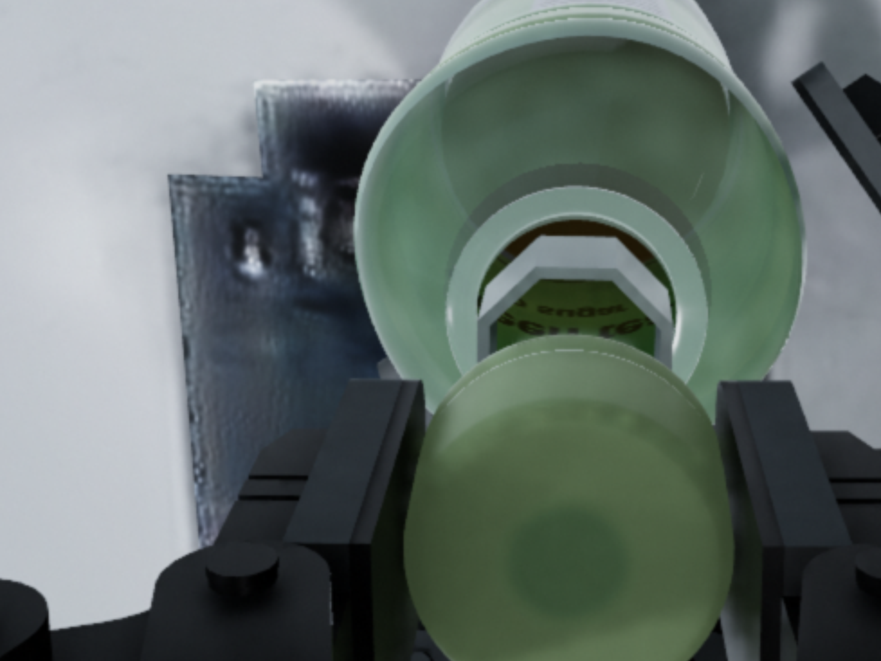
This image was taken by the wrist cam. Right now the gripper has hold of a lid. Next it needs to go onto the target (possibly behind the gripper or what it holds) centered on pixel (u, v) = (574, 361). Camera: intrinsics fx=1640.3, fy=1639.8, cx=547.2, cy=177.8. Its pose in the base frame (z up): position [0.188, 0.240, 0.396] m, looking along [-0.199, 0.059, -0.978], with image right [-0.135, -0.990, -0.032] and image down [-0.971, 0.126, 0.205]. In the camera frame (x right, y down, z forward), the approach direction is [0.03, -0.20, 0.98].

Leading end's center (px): [570, 479]
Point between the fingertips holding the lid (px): [570, 503]
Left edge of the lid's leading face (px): [418, 471]
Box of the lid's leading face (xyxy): [419, 335, 722, 618]
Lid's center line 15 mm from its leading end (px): [568, 548]
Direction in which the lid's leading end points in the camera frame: [0.03, -0.22, 0.98]
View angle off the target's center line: 18 deg
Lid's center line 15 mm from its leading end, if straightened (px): [567, 546]
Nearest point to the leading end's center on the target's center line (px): [569, 464]
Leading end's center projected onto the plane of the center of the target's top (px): [575, 374]
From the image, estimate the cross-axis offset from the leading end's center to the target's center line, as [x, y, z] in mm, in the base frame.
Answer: [1.5, 0.0, 0.0]
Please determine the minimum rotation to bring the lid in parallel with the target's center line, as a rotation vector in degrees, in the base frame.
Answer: [0, 1, 0]
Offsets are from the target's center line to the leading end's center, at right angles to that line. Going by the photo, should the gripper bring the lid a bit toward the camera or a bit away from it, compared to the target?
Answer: A bit toward the camera, 1.5 mm.
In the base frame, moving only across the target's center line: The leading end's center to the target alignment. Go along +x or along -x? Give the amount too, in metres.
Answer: +x, 0.0015 m
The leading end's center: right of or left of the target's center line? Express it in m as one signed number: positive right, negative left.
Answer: 0.0002
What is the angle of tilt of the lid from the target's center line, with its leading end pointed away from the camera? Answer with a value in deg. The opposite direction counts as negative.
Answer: -1
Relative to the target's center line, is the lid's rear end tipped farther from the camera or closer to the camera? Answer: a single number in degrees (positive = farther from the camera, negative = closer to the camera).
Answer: 1
